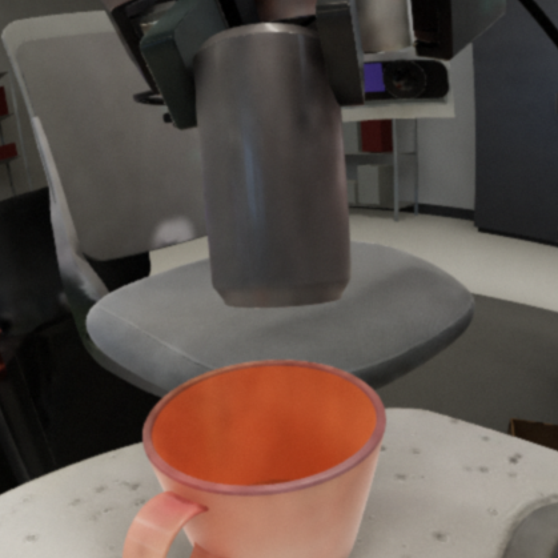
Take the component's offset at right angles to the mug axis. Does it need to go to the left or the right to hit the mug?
left
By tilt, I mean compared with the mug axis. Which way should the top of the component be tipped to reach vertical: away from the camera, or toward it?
toward
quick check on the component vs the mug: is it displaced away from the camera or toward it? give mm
toward the camera, 1.4 mm
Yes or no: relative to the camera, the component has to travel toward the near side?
No
